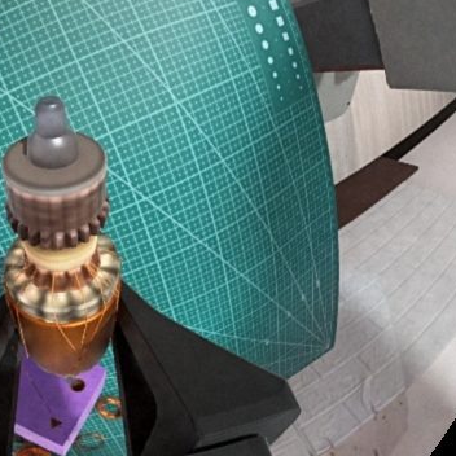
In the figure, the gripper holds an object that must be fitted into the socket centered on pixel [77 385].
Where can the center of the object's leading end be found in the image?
(69, 379)
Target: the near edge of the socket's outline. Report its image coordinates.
(77, 391)
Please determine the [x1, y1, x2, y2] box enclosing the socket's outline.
[70, 378, 85, 391]
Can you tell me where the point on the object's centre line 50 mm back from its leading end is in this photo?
(67, 345)
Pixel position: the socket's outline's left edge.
(70, 385)
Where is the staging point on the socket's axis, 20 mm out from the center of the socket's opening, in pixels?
(78, 372)
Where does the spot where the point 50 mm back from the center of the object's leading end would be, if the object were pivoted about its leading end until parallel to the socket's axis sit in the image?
(69, 330)
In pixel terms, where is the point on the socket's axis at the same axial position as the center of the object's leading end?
(78, 361)
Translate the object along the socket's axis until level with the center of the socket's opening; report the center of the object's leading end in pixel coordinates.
(70, 400)
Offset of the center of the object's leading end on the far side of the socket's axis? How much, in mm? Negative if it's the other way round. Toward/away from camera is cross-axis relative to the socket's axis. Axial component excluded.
-11.1
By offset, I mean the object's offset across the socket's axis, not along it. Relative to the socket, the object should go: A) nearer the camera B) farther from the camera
B
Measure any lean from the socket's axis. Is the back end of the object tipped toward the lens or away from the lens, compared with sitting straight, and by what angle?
Toward the lens, 8.0°
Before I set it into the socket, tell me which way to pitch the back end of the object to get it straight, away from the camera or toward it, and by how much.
Away from the camera by 8.0°
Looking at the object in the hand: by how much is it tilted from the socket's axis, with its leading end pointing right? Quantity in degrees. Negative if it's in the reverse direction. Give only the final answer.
+0.6
